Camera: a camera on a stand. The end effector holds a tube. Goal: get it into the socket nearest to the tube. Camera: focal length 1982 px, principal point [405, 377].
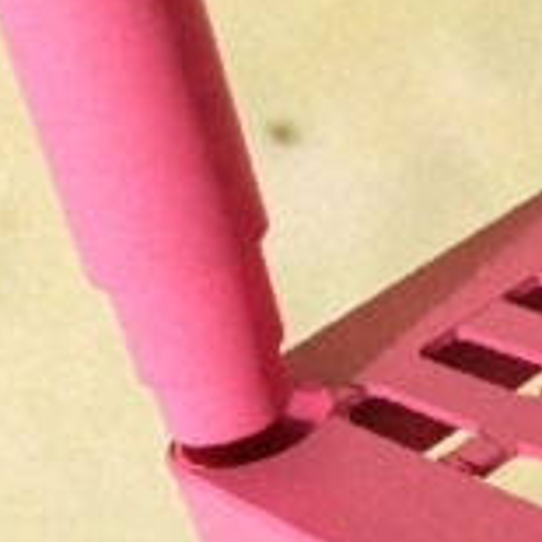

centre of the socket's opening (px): [255, 423]
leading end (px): [228, 409]
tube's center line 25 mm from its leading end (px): [175, 243]
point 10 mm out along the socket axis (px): [231, 361]
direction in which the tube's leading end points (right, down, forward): [0.23, 0.85, 0.47]
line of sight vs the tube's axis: 63 deg
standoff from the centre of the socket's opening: 0.37 cm
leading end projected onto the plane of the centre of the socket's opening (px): [236, 431]
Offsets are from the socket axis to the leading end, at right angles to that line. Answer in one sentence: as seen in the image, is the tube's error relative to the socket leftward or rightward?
Its error is leftward.
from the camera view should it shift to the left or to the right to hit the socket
to the right
